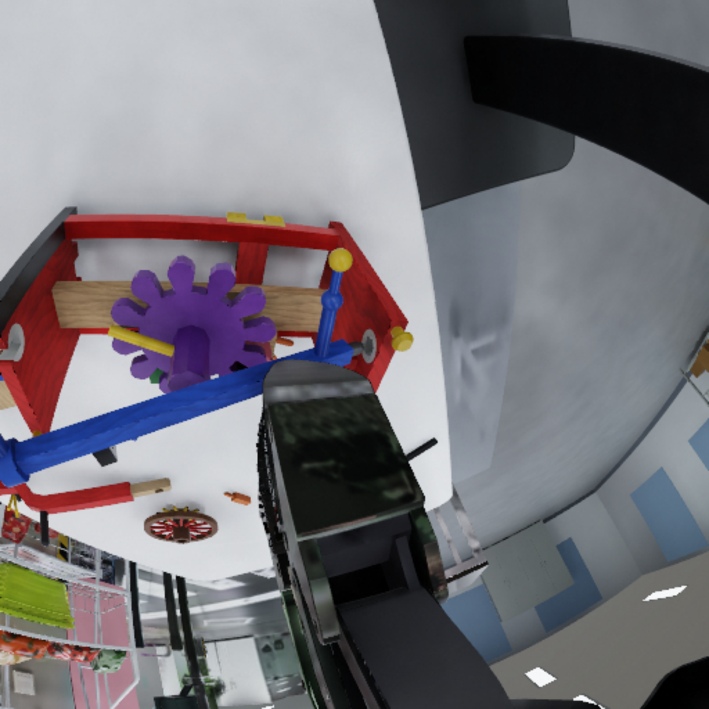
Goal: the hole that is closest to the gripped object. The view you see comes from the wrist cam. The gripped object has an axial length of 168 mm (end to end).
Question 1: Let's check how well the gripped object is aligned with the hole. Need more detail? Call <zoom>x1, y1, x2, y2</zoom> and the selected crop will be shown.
<zoom>300, 270, 440, 410</zoom>
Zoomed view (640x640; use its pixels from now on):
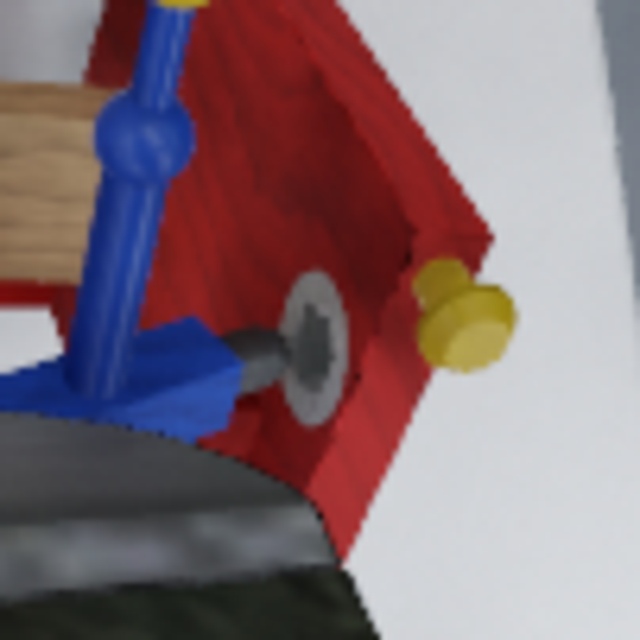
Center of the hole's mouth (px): (314, 348)
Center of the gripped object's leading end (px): (279, 349)
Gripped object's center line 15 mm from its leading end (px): (151, 390)
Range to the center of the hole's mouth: 16.0 cm
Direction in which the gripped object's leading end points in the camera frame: [0.78, -0.26, 0.57]
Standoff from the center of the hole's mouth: 3.9 mm
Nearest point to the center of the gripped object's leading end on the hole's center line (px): (278, 347)
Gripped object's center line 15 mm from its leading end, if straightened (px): (131, 346)
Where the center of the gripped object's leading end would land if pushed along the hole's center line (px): (315, 349)

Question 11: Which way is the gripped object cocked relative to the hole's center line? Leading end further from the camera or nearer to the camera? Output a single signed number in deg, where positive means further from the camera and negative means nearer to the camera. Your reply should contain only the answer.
12

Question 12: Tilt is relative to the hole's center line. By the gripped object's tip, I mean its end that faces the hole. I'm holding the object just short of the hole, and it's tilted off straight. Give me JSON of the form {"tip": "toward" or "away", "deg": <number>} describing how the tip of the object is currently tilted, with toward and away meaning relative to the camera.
{"tip": "away", "deg": 12}
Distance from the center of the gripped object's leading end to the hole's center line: 0.3 mm
